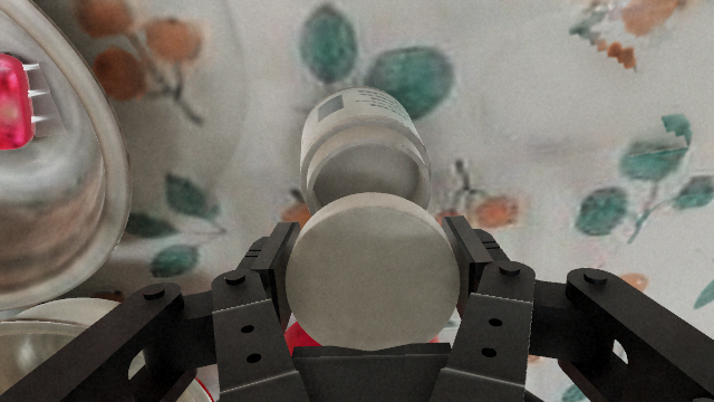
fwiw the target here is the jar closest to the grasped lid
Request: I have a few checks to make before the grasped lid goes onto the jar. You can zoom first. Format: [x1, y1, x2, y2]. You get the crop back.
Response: [190, 122, 470, 402]
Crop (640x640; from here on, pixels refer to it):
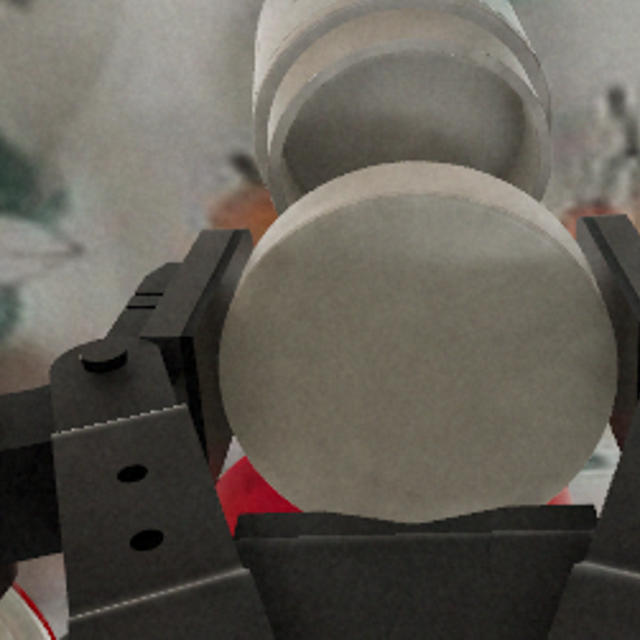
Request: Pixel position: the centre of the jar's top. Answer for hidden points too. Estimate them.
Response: [411, 170]
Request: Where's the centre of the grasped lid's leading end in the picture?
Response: [416, 336]
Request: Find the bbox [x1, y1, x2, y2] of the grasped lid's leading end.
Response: [234, 161, 602, 491]
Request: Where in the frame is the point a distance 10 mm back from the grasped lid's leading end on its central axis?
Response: [416, 372]
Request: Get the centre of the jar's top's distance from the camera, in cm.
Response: 15.4 cm
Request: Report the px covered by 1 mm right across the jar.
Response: 6.7
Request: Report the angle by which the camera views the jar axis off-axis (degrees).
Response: 31 degrees
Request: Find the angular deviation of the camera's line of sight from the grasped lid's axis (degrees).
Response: 28 degrees
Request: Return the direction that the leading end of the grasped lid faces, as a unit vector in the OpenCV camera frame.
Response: [0.03, -0.33, 0.94]
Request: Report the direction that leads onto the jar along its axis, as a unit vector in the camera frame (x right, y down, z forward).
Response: [-0.08, -0.52, 0.85]
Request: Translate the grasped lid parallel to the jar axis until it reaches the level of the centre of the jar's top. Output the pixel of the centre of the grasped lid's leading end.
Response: [401, 245]
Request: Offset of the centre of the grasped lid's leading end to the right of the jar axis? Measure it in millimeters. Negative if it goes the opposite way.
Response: -4
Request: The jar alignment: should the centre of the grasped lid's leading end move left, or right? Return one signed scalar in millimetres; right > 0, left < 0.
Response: 4
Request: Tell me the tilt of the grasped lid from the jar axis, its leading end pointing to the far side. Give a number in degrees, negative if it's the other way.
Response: 13
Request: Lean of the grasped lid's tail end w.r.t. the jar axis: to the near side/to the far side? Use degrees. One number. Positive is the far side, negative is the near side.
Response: -13
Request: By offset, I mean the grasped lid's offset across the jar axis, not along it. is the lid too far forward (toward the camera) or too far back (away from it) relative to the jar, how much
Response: too far back, 13 mm
